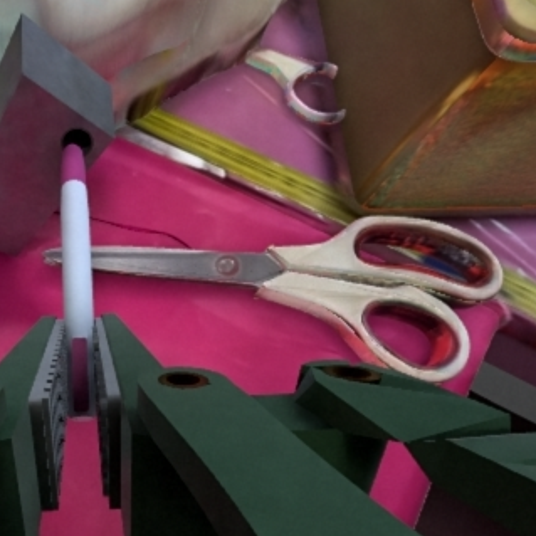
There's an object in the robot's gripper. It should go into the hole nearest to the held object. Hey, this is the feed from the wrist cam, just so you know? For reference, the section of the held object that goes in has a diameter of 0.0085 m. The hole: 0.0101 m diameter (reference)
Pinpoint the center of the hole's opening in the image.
(77, 143)
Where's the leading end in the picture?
(72, 149)
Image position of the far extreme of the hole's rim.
(77, 156)
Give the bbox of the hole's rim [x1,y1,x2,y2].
[62, 129, 91, 156]
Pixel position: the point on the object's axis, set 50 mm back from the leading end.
(77, 278)
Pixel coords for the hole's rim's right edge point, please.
(91, 142)
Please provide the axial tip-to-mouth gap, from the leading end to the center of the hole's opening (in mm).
2.7 mm
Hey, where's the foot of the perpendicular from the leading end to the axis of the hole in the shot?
(77, 149)
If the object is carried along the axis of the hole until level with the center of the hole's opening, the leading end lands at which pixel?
(72, 143)
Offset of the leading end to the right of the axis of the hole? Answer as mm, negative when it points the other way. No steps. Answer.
-1.8
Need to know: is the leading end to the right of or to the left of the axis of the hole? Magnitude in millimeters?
Left, 1.8 mm
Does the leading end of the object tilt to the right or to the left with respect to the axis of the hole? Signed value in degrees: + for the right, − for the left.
0
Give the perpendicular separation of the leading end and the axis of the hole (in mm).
1.8 mm
